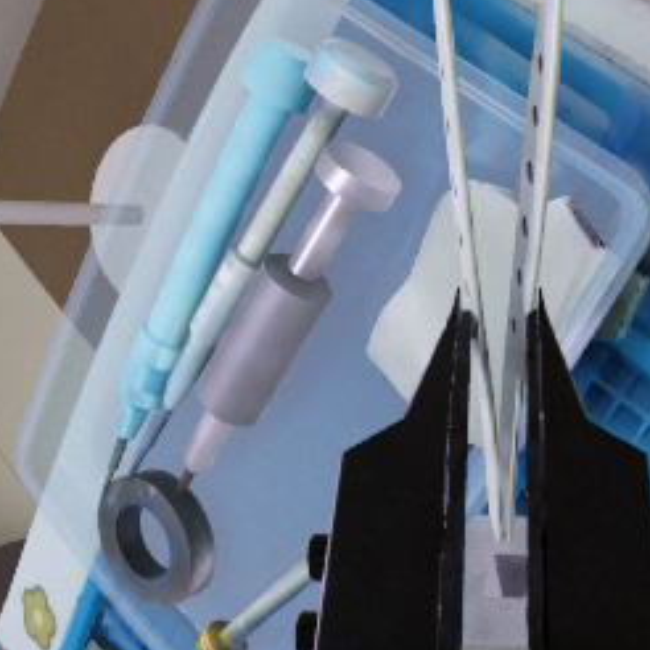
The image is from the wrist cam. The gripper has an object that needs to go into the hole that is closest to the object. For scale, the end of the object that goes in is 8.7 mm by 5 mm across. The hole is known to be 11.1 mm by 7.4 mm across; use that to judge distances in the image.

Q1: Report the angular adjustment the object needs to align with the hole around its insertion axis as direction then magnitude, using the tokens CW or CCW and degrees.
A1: CW 23
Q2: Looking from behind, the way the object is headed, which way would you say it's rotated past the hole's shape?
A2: Counterclockwise.
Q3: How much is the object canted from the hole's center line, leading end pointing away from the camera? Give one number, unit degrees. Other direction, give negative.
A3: 10
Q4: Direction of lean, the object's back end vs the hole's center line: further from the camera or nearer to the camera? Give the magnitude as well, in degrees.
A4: nearer, 10 deg
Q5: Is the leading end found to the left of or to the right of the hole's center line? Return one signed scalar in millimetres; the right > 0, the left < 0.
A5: 0
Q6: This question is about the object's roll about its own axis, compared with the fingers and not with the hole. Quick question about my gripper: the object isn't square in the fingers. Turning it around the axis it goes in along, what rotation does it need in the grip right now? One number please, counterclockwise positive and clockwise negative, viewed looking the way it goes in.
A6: -12°
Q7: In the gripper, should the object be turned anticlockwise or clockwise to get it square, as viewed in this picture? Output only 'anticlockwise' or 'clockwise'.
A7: clockwise
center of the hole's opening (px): x=508, y=575
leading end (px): x=501, y=524
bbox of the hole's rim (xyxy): [480, 553, 536, 598]
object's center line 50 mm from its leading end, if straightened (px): x=457, y=253
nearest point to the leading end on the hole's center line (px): x=499, y=525
